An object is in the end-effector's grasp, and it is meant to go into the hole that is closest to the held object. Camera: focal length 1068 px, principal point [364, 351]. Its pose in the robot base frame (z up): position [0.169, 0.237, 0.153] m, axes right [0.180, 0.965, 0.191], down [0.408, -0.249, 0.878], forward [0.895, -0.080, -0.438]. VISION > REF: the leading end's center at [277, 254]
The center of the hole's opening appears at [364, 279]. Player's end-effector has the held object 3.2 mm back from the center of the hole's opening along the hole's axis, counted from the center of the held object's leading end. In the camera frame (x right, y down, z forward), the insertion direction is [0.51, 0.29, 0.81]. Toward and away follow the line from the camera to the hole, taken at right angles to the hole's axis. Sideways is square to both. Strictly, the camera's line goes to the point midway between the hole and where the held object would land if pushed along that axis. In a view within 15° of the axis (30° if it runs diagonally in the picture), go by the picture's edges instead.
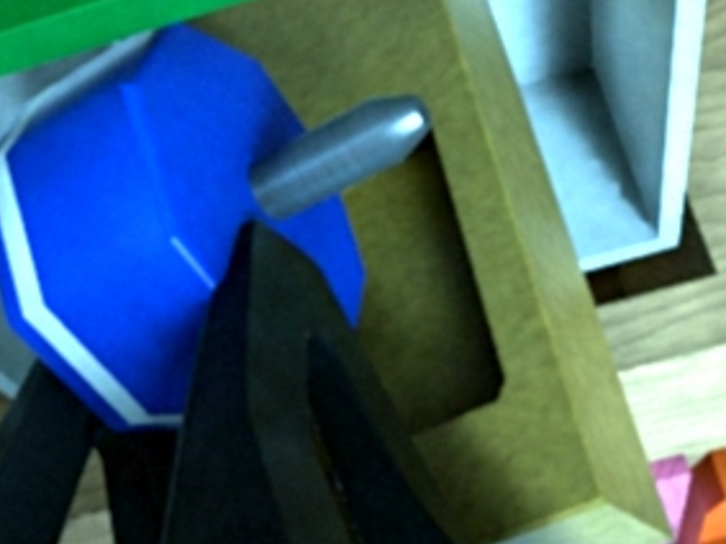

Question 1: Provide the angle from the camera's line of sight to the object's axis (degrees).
32.5°
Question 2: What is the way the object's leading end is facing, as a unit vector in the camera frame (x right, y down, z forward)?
[0.45, 0.04, 0.89]
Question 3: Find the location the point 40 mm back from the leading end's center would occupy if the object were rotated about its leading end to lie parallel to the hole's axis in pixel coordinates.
[75, 126]
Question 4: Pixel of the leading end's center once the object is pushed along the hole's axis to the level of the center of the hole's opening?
[289, 262]
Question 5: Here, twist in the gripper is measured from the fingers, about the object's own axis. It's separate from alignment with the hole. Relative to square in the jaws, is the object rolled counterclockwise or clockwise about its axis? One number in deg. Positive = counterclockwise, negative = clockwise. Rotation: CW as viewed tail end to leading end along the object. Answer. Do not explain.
-1.5
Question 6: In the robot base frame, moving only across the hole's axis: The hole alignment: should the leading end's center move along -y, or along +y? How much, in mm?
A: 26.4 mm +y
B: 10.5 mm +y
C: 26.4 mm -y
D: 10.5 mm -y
B
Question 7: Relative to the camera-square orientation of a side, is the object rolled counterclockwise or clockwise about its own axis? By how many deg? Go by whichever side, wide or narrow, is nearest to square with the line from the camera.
Counterclockwise, 33.8°
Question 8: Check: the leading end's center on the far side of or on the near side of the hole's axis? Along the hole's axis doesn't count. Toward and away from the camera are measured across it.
Far side
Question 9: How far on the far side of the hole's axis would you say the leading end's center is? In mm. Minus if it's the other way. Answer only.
+13.4
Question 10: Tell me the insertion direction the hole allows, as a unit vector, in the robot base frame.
[0.94, 0.35, 0.00]
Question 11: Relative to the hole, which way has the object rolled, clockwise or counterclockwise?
Clockwise
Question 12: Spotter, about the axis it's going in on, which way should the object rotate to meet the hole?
Counterclockwise
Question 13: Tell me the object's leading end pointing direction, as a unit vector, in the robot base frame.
[0.89, 0.36, -0.27]
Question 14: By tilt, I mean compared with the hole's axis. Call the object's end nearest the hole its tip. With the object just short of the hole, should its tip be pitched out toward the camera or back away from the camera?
Out toward the camera
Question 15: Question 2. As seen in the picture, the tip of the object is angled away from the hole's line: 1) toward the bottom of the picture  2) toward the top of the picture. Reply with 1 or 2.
2
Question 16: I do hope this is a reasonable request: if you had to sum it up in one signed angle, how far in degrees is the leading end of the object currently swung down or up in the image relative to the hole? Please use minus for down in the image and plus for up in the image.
+10.4°
